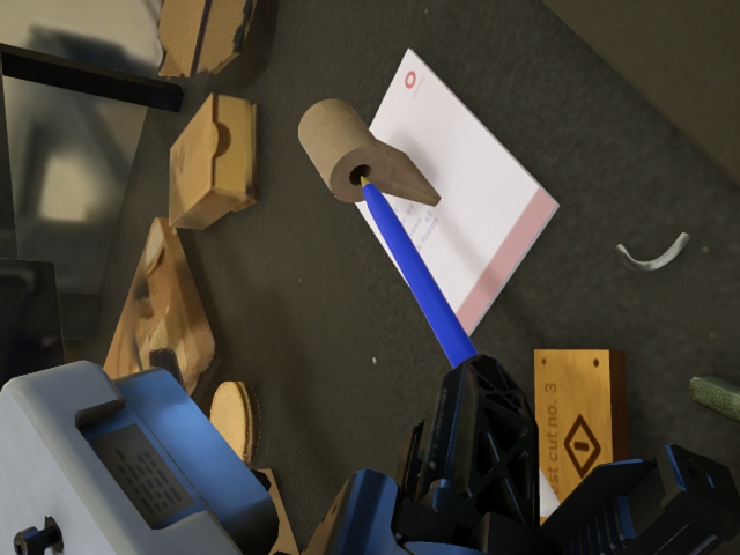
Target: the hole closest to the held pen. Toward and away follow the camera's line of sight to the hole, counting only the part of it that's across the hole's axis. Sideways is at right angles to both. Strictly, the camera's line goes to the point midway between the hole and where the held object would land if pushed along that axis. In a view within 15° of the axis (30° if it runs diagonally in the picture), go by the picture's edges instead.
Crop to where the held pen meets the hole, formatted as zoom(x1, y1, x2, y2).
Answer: zoom(300, 120, 420, 240)
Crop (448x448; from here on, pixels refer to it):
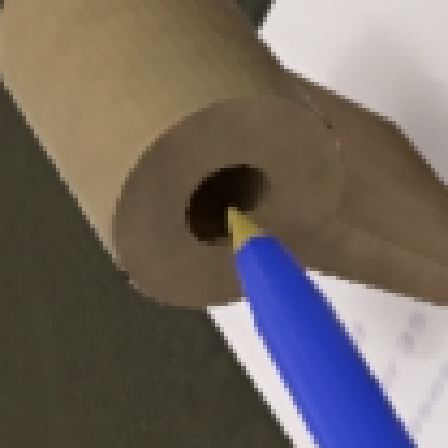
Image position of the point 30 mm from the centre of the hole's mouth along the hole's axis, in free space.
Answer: (335, 357)
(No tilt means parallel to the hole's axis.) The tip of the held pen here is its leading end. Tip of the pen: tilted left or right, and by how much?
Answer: Right by 3°
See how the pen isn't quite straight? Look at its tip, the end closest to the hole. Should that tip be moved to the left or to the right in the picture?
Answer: Left
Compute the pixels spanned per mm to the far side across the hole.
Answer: 6.5
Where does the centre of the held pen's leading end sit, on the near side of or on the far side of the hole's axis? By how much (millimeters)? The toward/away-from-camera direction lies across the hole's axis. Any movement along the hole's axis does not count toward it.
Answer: 0 mm
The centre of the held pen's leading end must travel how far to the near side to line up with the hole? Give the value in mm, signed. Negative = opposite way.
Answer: 0
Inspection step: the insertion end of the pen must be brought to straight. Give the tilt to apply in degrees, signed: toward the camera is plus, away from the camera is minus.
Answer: 5°
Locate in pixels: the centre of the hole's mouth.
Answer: (229, 205)
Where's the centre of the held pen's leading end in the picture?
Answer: (231, 210)
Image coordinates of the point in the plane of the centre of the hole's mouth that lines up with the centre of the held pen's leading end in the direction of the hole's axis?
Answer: (229, 207)
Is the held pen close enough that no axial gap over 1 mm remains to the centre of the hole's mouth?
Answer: Yes
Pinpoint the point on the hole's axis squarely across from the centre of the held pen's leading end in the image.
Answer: (232, 209)
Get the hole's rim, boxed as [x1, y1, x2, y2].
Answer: [185, 164, 273, 245]
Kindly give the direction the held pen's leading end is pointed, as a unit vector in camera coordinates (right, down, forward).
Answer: [-0.30, -0.63, 0.72]
